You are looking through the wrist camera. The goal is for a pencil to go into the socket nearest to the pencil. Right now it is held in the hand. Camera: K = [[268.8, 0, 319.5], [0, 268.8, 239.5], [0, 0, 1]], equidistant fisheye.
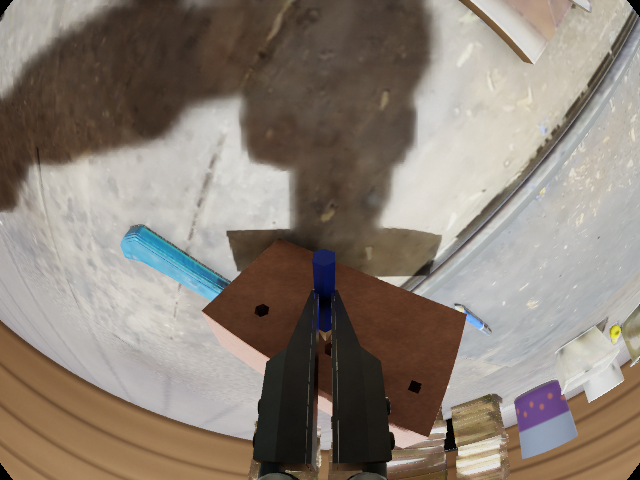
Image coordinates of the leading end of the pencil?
(325, 339)
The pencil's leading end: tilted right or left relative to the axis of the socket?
right
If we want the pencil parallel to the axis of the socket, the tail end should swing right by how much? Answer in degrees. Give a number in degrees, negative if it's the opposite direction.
2
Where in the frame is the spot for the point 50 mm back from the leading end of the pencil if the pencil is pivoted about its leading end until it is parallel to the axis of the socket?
(328, 263)
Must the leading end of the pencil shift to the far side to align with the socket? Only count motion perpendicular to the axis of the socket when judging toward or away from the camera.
yes
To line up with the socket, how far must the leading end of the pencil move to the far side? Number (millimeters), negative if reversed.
2.2
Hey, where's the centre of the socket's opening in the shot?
(332, 349)
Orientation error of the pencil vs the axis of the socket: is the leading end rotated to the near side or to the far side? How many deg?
near side, 1 deg
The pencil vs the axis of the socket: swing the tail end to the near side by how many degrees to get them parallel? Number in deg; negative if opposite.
1
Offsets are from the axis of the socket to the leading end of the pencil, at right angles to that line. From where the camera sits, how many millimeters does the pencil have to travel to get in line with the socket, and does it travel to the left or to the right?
3.4 mm, to the right
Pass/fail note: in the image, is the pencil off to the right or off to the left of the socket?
Off to the left
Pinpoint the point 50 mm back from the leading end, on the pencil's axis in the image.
(323, 261)
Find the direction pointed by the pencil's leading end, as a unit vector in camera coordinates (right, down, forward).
[0.03, 0.77, 0.64]
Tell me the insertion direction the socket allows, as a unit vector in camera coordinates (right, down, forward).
[0.00, 0.76, 0.65]
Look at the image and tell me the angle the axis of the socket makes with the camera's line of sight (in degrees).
26 deg
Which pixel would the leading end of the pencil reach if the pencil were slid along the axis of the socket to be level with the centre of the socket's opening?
(325, 352)
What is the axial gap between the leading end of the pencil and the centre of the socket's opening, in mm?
13.8 mm
